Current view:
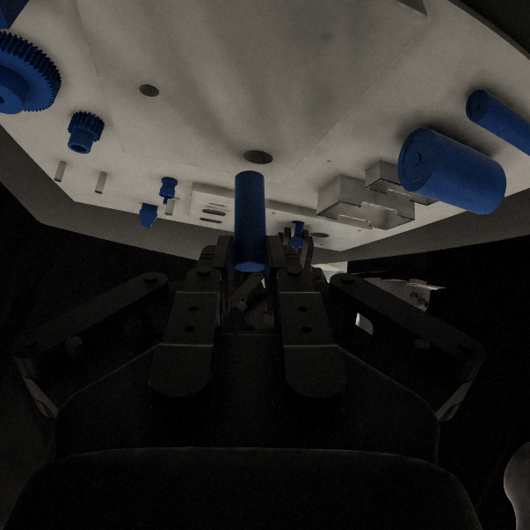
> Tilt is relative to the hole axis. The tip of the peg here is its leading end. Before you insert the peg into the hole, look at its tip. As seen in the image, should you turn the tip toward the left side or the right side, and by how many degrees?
The right side, 8 degrees
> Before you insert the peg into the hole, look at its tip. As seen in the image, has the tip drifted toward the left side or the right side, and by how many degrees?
The left side, 8 degrees
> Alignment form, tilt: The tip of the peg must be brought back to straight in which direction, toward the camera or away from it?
The tip must be brought back 10° toward the camera.
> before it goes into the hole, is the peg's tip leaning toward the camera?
no
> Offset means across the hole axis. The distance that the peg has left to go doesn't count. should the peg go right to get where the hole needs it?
yes
